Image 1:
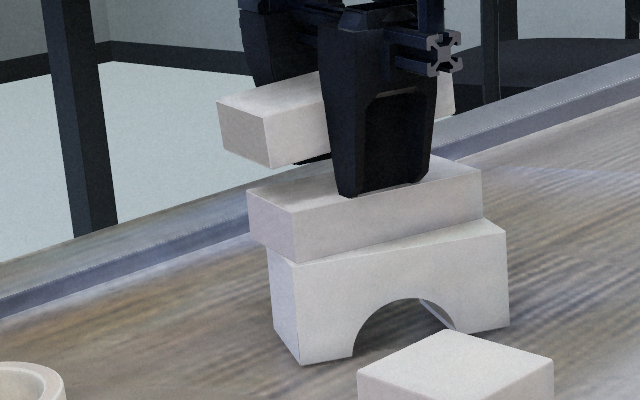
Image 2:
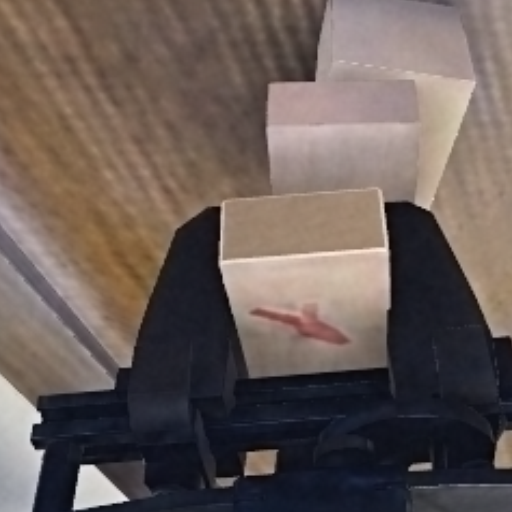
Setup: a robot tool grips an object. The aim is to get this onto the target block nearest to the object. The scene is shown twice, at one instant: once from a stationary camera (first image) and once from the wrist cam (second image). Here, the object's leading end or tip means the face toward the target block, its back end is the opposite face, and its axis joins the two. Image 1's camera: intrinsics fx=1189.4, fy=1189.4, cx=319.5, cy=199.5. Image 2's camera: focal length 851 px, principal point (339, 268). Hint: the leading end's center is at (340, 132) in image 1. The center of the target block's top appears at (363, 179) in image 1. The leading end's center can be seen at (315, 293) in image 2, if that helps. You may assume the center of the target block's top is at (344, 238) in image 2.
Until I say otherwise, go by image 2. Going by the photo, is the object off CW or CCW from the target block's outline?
It's off 3° CCW.
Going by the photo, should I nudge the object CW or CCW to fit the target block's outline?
Nudge it 3° CW.
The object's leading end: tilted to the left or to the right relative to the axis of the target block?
left
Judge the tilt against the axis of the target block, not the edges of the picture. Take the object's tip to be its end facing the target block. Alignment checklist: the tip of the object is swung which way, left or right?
left
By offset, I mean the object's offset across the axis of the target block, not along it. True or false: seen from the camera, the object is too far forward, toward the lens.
False
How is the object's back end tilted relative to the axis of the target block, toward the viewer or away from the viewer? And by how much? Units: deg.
away, 4 degrees
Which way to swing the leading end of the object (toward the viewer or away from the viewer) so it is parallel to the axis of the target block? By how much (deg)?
away, 4 degrees
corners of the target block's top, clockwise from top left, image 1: (243, 189), (425, 151), (483, 169), (291, 212)
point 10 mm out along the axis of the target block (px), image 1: (361, 145)
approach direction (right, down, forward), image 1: [0.08, 0.96, 0.27]
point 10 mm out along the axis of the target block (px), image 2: (346, 272)
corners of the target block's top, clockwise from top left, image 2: (263, 125), (423, 121), (408, 325), (283, 329)
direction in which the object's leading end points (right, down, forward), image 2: [-0.06, -0.78, 0.62]
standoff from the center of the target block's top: 13.2 mm
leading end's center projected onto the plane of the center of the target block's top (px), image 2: (314, 247)
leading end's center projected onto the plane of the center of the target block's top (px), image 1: (343, 176)
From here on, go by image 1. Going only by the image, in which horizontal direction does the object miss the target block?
Leftward
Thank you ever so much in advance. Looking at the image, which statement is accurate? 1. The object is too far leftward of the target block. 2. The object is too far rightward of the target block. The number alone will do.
1
